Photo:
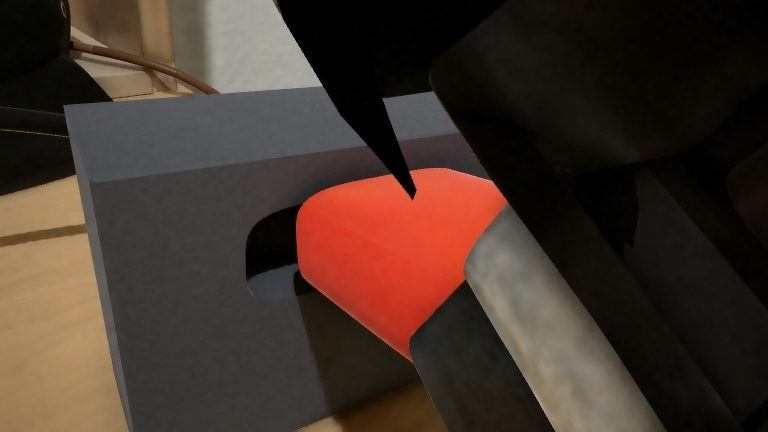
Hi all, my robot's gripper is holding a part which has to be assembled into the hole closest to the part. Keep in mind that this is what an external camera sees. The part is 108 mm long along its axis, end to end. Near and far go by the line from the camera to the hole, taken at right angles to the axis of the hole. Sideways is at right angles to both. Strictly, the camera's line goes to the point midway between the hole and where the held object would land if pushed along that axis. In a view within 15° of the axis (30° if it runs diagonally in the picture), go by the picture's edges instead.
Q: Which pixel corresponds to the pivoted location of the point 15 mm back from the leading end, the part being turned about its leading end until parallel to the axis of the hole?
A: x=427, y=260
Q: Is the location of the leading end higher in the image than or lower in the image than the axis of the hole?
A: higher
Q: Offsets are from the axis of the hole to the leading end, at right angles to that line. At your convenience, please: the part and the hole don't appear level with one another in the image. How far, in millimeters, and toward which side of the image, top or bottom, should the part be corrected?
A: Toward the bottom, 8.9 mm
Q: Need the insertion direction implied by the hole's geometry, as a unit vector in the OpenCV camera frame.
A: [-0.52, -0.45, 0.73]
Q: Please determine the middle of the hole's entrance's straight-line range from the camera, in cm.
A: 11.7 cm
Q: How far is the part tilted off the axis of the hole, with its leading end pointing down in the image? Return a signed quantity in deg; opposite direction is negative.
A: 9
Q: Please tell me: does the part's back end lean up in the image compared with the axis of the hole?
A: yes
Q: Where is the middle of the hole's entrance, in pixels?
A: x=342, y=242
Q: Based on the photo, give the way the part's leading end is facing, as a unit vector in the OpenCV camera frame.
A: [-0.54, -0.24, 0.80]
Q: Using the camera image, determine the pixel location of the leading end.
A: x=385, y=223
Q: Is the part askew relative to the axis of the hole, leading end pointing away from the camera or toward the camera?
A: away
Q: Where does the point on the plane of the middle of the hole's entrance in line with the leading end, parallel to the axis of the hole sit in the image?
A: x=374, y=213
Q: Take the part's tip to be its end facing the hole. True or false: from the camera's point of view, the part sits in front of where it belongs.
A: False
